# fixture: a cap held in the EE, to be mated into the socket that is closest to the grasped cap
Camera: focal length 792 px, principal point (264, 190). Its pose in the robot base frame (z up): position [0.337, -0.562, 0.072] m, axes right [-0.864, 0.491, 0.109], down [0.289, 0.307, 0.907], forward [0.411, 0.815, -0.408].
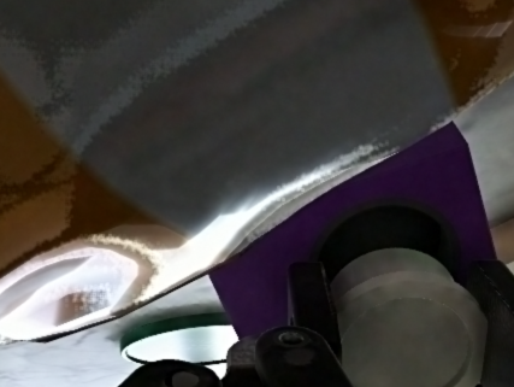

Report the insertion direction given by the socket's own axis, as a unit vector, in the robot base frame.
[0.28, 0.55, -0.79]
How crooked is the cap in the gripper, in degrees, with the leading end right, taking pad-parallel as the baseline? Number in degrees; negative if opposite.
0
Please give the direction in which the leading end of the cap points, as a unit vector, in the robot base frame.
[0.27, 0.58, -0.77]
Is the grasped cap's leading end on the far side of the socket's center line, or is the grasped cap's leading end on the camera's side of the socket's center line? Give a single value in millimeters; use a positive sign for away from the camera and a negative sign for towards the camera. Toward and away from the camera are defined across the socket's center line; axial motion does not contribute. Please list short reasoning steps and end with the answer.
Leading end at (390, 305), socket at (385, 265)
Gap along the axis ≈ 7.5 mm
Pushed straight in, it lands at (383, 285)
Its miss has a component of 19.2 px away from the camera
Scale that way ≈ 3.72 px/mm
Offset = 19.2 / 3.72 = 5.2 mm
Answer: 5.2
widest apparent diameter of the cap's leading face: 135 px
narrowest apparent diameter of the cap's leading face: 111 px
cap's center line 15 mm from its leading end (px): (403, 348)
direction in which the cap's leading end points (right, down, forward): [-0.03, -0.44, 0.90]
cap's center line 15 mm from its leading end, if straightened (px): (404, 350)
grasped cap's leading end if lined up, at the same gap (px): (391, 284)
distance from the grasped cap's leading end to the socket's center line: 5.4 mm
